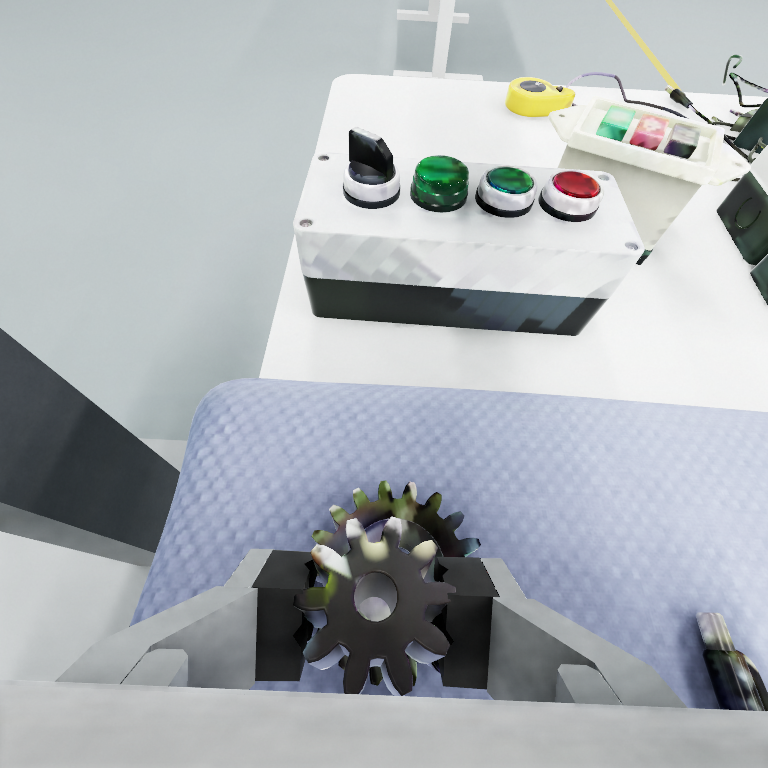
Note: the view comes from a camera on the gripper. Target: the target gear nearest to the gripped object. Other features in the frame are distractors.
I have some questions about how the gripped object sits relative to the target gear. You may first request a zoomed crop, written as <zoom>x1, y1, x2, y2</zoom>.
<zoom>160, 358, 570, 768</zoom>
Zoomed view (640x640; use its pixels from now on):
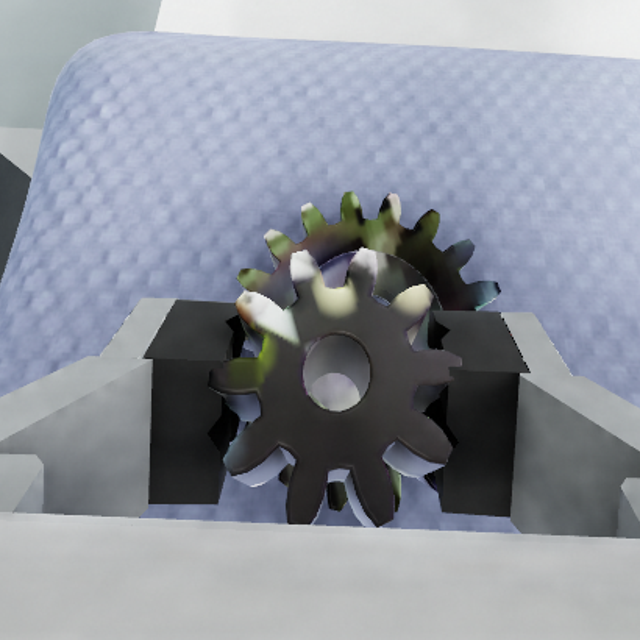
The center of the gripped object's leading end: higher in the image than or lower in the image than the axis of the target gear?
lower
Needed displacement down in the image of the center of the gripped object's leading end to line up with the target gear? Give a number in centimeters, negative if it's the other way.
-1.07
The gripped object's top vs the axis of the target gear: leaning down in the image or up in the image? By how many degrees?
up, 7°
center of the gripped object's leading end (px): (333, 403)
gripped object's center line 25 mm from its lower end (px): (336, 370)
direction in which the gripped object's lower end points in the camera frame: [-0.03, 0.62, 0.78]
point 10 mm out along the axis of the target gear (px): (372, 323)
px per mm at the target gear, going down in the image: 6.5
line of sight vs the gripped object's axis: 8°
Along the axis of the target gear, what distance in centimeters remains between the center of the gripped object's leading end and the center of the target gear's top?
Unclear from nearly end-on: roughly 0.00 to 1.20 cm. A look from the side would settle it.
